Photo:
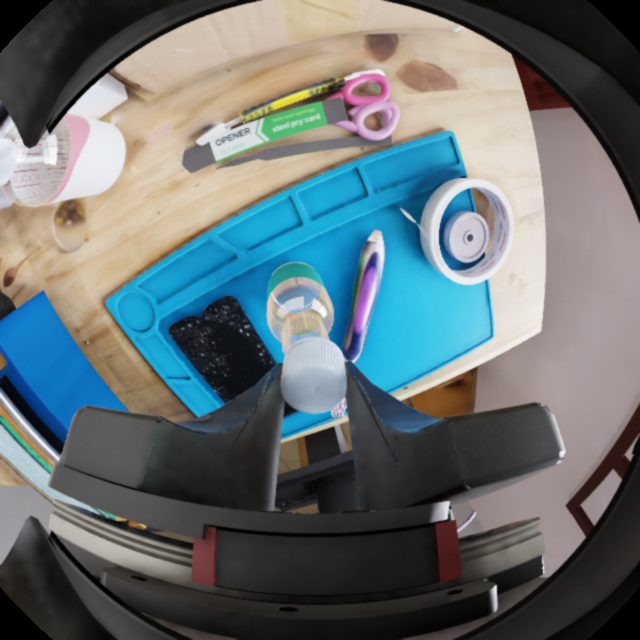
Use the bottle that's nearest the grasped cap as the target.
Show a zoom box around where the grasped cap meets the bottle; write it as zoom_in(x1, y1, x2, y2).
zoom_in(250, 310, 350, 410)
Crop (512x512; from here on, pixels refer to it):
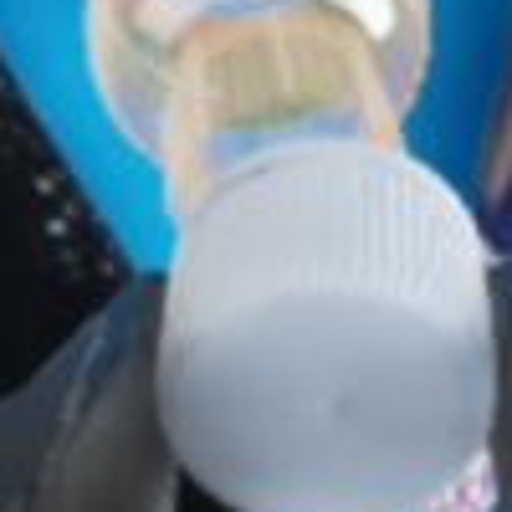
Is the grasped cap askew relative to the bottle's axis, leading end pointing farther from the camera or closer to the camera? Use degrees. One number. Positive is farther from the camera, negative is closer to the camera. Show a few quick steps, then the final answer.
Leading end at x=327, y=270
20 mm back along its center line: x=325, y=392
If it were straight, that would be at x=356, y=395
The difference has a component of 7.7 px closer to the camera
At about 8.13 px/mm, that's 7.7 / 8.13 = 0.9 mm
Its rear end leans asin(0.9 / 20) = 3° that way, so its leading end points farther from the camera
Final answer: 3
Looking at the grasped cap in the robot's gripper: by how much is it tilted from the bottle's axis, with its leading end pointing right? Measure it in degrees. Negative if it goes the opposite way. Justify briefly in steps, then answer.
Leading end at x=327, y=270
20 mm back along its center line: x=325, y=392
If it were straight, that would be at x=356, y=395
The difference has a component of 29.3 px left
At about 10.88 px/mm, that's 29.3 / 10.88 = 2.7 mm
Its rear end leans asin(2.7 / 20) = 8° that way, so its leading end points right
Final answer: 8
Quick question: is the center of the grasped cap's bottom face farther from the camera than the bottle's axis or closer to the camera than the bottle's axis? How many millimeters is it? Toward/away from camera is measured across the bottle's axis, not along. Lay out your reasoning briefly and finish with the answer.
Leading end at x=327, y=270, bottle at x=294, y=203
Gap along the axis ≈ 5.4 mm
Pushed straight on, it lands at x=321, y=241
Its miss has a component of 42.8 px farther from the camera
Scale that way ≈ 7.84 px/mm
Offset = 42.8 / 7.84 = 5.5 mm
Final answer: Farther, 5.5 mm
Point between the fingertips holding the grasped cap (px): x=326, y=253
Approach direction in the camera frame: [-0.15, -0.45, 0.88]
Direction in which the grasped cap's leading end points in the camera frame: [-0.01, -0.43, 0.90]
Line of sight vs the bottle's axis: 33°
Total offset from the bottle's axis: 5.8 mm
